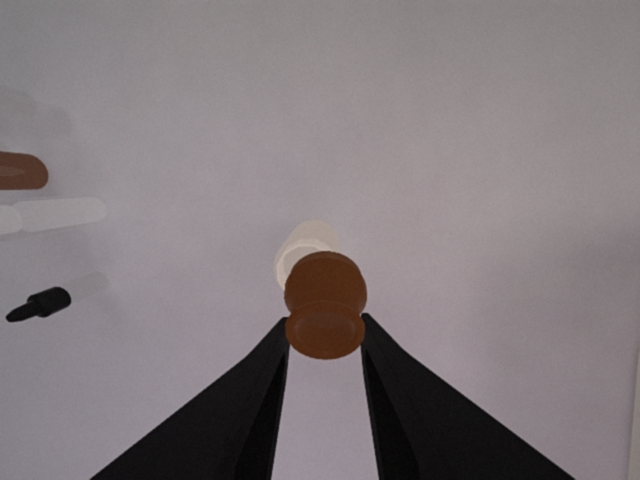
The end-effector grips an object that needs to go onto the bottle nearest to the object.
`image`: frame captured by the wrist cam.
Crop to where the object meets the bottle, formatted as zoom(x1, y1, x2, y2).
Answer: zoom(220, 180, 420, 380)
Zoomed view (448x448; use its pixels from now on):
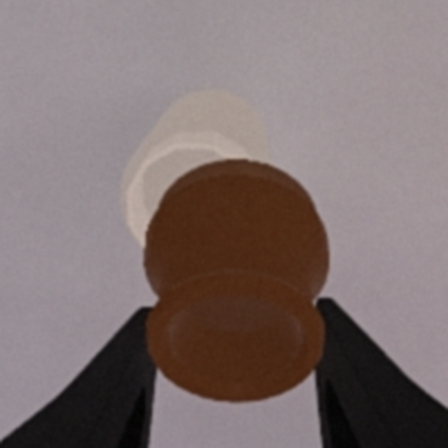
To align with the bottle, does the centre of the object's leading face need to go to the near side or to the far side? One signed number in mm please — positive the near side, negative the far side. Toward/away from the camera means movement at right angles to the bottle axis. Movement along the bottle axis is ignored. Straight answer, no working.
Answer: 0.3
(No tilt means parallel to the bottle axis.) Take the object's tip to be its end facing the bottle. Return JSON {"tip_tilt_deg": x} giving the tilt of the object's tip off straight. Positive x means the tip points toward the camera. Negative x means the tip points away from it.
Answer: {"tip_tilt_deg": 15}
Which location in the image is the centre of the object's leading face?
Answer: (236, 228)
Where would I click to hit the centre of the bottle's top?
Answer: (195, 208)
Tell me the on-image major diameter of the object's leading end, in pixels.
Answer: 163 px
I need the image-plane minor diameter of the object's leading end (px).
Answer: 128 px
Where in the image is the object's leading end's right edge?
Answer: (316, 237)
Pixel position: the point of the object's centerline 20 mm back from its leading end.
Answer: (235, 291)
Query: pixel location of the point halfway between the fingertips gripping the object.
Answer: (234, 324)
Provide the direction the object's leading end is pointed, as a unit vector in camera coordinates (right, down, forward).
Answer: [0.03, -0.49, 0.87]
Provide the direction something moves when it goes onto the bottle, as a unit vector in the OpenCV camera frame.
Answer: [0.04, -0.23, 0.97]
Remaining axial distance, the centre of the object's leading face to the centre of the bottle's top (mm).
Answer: 7.5 mm
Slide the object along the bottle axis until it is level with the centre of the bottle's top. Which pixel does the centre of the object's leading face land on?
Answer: (237, 216)
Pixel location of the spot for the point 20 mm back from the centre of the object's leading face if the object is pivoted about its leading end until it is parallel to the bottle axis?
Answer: (234, 269)
